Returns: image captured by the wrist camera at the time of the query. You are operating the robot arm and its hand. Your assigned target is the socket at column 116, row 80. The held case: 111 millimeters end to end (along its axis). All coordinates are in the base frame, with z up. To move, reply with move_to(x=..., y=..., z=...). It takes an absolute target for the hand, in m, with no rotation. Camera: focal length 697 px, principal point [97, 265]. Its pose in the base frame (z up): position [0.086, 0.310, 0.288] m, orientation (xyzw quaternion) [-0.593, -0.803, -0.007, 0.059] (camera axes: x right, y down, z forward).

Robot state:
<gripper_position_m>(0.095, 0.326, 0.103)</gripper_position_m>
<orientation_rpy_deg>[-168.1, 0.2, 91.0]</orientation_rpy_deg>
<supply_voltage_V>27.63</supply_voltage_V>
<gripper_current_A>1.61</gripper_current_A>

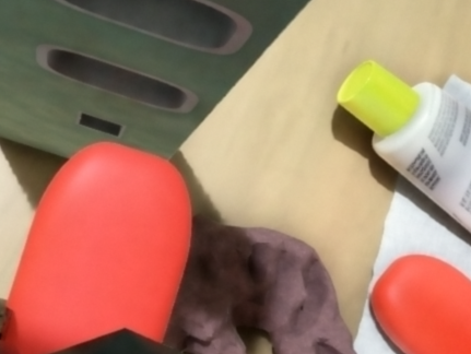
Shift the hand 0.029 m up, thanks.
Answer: move_to(x=0.095, y=0.326, z=0.132)

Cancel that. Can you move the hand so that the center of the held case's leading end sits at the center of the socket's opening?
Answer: move_to(x=0.075, y=0.317, z=0.088)
